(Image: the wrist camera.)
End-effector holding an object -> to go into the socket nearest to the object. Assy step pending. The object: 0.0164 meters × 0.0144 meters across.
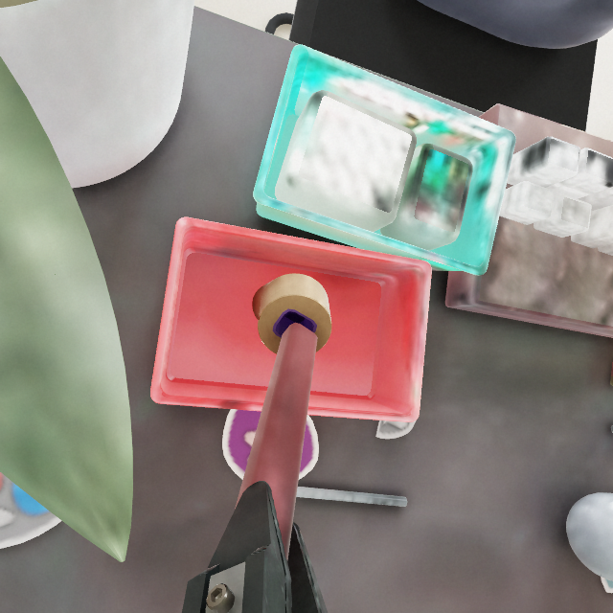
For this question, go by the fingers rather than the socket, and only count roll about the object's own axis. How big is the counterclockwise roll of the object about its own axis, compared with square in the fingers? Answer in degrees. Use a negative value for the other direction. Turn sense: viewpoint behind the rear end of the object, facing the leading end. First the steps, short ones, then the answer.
Across its leading end, its midline runs from (286, 329) to (312, 346)
Square in the fingers, that would run from (292, 325) to (306, 350)
So it's rolled about 28° counterclockwise
Final answer: +28
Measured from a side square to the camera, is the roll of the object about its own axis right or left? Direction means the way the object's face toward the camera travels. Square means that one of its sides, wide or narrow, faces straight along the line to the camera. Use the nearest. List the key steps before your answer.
Across its leading end, its midline runs from (286, 329) to (312, 346)
Square to the camera, that would run from (283, 335) to (315, 341)
So it's rolled about 25° right
Final answer: right
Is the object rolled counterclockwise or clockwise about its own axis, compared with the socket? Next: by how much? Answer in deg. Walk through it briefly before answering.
Across its leading end, its midline runs from (286, 329) to (312, 346)
Matched to the socket, that would run from (285, 329) to (312, 346)
So it's rolled about 2° clockwise
Final answer: 2 degrees clockwise
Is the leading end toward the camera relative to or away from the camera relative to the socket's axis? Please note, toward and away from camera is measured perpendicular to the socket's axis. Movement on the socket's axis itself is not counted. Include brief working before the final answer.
Leading end at (299, 338), socket at (294, 327)
Gap along the axis ≈ 2.8 mm
Pushed straight in, it lands at (299, 335)
Its miss has a component of 7.5 px away from the camera
Scale that way ≈ 1.67 px/mm
Offset = 7.5 / 1.67 = 4.5 mm
Final answer: away
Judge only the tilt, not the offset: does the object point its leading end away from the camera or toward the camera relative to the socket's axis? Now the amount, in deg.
1 degree away
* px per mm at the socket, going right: 2.0
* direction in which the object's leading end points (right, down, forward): [0.09, -0.45, 0.89]
